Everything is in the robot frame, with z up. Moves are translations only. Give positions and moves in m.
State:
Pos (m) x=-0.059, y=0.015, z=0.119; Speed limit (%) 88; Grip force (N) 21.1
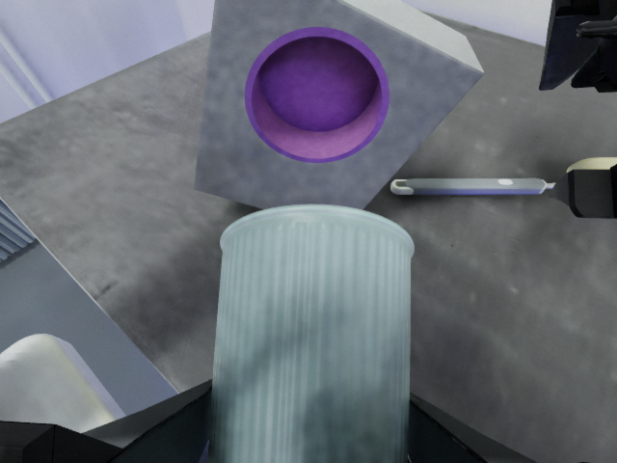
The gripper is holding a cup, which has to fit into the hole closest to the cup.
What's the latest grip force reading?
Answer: 21.1 N
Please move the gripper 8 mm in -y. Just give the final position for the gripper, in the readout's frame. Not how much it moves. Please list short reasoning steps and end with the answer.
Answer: Now at x=-0.059, y=0.015, z=0.119
Move by x=0.000, y=-0.008, z=0.000
x: -0.059 + 0.000 = -0.059
y: 0.015 - 0.008 = 0.007
z: 0.119 + 0.000 = 0.119
Answer: x=-0.059, y=0.007, z=0.119
